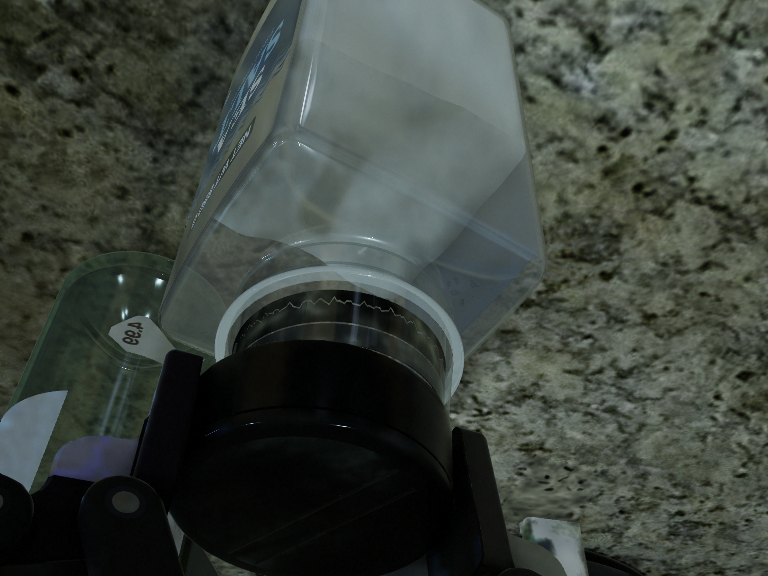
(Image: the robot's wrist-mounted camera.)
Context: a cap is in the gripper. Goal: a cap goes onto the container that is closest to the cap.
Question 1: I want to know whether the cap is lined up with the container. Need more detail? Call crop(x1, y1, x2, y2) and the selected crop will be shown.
crop(60, 120, 500, 560)
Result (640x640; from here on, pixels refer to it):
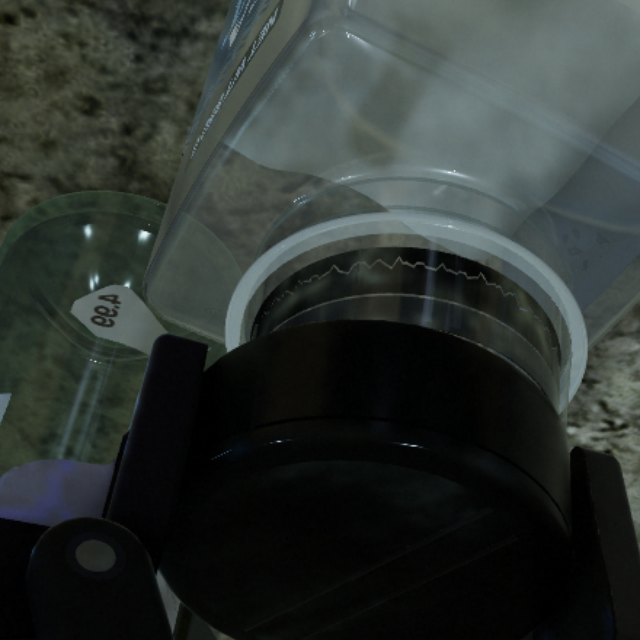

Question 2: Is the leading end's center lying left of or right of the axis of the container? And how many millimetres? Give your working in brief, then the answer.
Leading end at (374, 451), container at (398, 433)
Gap along the axis ≈ 5.3 mm
Pushed straight on, it lands at (377, 422)
Its miss has a component of 21.7 px left
Scale that way ≈ 6.94 px/mm
Offset = 21.7 / 6.94 = 3.1 mm
=> left, 3.1 mm

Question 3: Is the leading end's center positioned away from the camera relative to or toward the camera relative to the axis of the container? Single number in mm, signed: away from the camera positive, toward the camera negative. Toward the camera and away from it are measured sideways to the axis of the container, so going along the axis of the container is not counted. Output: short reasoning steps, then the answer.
Leading end at (374, 451), container at (398, 433)
Gap along the axis ≈ 5.3 mm
Pushed straight on, it lands at (377, 422)
Its miss has a component of 9.8 px toward the camera
Scale that way ≈ 4.37 px/mm
Offset = 9.8 / 4.37 = 2.2 mm
=> -2.2

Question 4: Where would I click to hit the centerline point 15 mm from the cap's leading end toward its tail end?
(364, 542)

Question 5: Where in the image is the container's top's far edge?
(387, 530)

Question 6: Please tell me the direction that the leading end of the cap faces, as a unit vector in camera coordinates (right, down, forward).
[0.04, -0.68, 0.73]

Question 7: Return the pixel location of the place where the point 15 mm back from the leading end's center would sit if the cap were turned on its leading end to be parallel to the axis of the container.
(364, 542)
